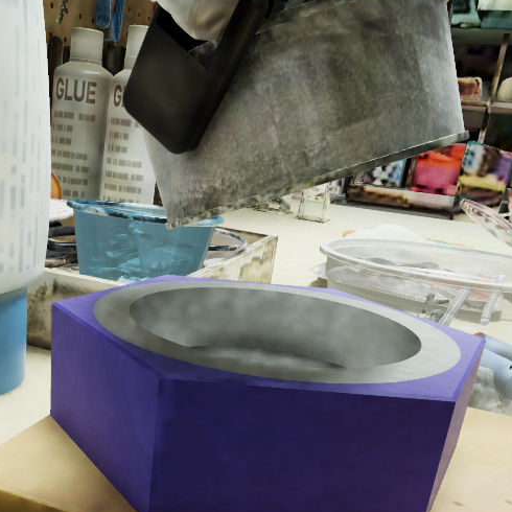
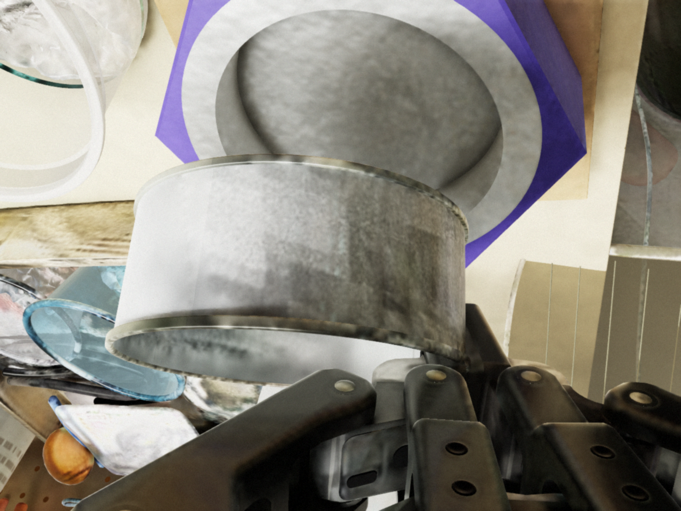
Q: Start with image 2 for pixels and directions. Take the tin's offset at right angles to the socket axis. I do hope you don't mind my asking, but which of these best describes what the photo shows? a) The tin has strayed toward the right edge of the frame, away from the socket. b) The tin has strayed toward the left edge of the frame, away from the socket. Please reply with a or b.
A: b

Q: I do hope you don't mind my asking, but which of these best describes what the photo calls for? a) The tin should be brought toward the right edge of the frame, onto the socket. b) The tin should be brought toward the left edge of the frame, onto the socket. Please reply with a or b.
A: a

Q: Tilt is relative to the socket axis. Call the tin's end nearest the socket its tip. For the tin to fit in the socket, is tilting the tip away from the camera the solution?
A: Yes

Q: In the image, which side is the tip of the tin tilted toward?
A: Left

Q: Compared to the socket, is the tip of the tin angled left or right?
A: Left.

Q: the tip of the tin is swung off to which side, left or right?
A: left
